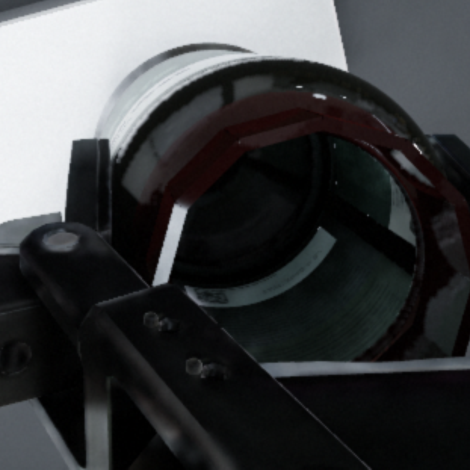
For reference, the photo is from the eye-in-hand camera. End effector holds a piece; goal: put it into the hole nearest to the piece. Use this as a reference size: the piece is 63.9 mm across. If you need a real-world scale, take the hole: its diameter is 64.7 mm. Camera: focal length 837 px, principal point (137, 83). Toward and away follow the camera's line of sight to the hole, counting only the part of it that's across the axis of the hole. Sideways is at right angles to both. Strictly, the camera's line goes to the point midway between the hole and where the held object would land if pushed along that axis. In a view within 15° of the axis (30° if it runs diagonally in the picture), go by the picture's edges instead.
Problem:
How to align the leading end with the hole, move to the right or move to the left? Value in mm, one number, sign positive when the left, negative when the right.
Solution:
0
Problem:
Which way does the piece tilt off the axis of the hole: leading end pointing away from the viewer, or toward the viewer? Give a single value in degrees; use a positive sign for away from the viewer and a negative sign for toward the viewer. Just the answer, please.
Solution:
+8
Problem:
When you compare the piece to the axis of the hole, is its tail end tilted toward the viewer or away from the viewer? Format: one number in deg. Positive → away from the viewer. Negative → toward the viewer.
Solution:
-8
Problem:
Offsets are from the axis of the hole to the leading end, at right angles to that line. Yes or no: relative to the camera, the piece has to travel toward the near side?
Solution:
Yes
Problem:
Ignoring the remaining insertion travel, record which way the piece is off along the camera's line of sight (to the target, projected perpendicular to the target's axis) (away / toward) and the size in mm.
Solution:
Away, 1 mm
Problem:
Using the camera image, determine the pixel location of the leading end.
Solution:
(210, 164)
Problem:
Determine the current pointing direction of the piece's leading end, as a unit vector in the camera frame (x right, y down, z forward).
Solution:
[-0.05, -0.06, 1.00]
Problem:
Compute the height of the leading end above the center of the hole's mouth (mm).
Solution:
7 mm
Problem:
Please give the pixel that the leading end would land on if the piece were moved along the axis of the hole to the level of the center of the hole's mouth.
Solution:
(207, 156)
